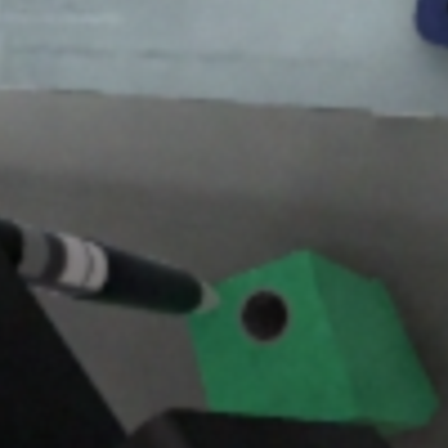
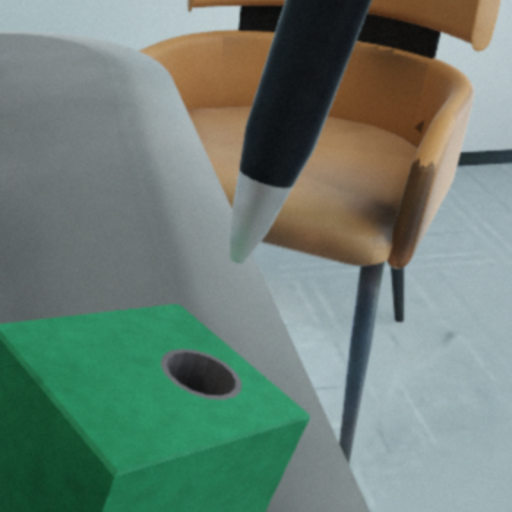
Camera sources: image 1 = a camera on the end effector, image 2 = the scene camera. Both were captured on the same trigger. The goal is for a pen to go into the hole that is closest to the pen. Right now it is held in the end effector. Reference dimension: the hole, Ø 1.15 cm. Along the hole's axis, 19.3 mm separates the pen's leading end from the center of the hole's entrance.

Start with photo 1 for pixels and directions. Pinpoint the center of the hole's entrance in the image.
[264, 315]

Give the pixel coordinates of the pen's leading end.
[215, 301]

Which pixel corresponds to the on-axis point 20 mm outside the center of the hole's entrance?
[227, 304]

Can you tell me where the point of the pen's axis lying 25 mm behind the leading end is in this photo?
[160, 287]

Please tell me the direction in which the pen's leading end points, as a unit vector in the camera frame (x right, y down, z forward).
[0.56, 0.25, 0.79]

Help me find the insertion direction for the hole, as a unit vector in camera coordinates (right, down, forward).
[0.57, 0.29, 0.77]

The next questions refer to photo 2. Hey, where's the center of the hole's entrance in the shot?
[201, 373]

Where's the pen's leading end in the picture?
[237, 260]

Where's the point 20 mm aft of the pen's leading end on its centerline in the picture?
[279, 137]

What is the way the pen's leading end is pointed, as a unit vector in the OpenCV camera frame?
[-0.25, 0.86, 0.44]

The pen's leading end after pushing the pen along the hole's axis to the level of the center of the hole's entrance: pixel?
[198, 362]

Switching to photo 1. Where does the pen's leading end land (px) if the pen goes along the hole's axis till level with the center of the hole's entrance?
[252, 312]

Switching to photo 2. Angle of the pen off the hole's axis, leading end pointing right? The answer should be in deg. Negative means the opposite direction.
1

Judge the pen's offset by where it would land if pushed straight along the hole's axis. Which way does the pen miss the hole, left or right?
left

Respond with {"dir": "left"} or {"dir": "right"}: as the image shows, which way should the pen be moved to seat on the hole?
{"dir": "right"}

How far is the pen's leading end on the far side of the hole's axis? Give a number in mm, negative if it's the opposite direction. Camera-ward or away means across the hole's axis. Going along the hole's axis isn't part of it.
3.1

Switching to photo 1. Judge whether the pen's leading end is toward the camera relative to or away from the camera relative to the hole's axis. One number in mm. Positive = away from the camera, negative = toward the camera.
3.3
